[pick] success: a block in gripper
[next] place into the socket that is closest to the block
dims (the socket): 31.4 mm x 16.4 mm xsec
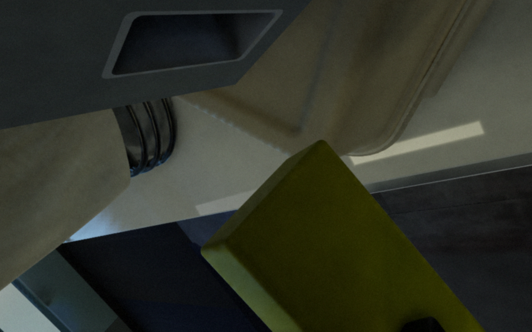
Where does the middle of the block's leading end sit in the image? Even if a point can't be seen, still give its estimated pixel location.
[262, 191]
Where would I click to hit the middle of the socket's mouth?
[199, 42]
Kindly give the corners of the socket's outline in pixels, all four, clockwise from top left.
[135, 15], [278, 12], [238, 58], [109, 76]
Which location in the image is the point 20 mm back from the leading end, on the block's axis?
[330, 269]
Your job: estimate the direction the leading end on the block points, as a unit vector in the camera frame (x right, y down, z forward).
[-0.65, -0.75, -0.10]
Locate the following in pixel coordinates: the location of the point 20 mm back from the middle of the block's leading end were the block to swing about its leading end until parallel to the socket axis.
[313, 290]
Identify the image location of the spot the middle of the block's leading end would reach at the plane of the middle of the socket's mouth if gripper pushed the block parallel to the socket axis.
[188, 48]
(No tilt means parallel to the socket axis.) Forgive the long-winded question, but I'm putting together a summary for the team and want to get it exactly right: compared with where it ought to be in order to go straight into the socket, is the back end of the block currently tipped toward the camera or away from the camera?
Away
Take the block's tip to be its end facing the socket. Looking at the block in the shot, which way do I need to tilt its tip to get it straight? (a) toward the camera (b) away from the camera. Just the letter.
b
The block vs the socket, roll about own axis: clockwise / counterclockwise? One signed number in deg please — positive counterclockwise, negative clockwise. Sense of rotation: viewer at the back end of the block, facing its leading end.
8
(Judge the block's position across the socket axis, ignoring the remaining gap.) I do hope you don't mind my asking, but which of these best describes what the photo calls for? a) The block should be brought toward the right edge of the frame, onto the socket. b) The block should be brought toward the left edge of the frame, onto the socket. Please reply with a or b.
a
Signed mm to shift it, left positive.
-2.3 mm
